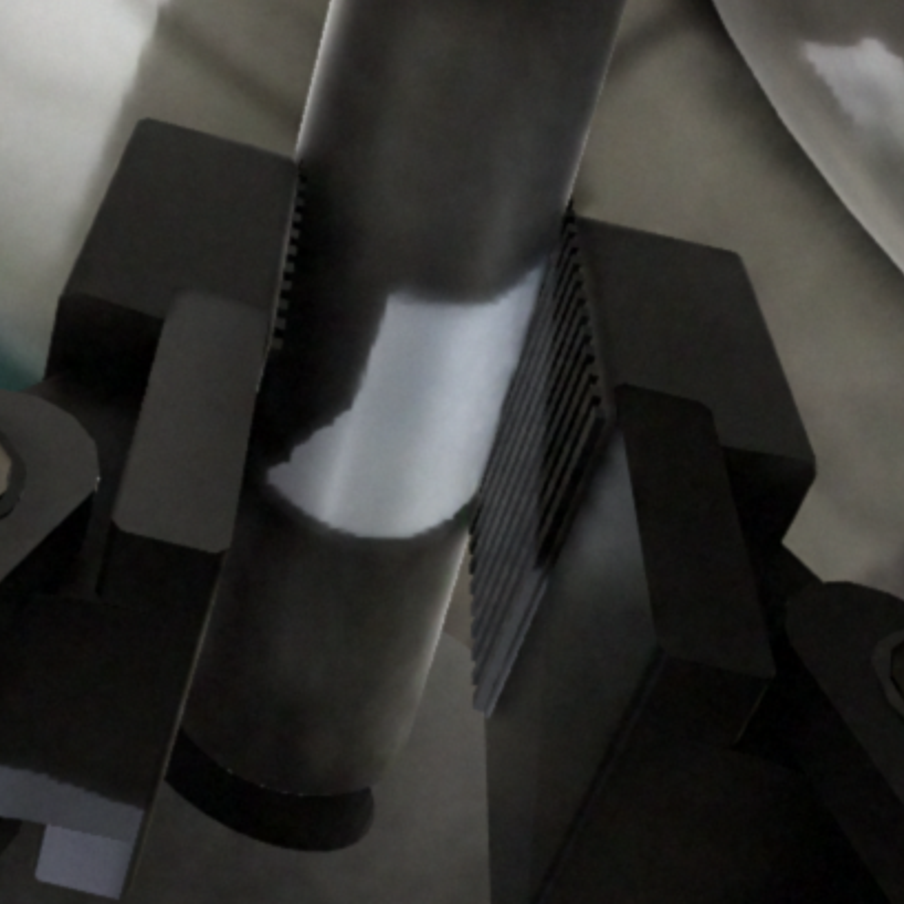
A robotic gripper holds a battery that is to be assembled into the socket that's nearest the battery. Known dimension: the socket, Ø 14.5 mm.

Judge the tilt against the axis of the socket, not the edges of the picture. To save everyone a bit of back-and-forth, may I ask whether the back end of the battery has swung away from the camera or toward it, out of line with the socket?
Toward
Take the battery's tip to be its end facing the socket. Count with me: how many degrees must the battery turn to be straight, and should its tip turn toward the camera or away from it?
9.4 degrees, toward the camera.
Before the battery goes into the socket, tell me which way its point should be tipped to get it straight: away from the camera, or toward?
Toward
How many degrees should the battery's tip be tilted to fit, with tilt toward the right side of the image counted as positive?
-8.1°
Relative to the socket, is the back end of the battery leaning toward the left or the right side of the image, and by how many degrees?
Toward the left side, 8.1 degrees
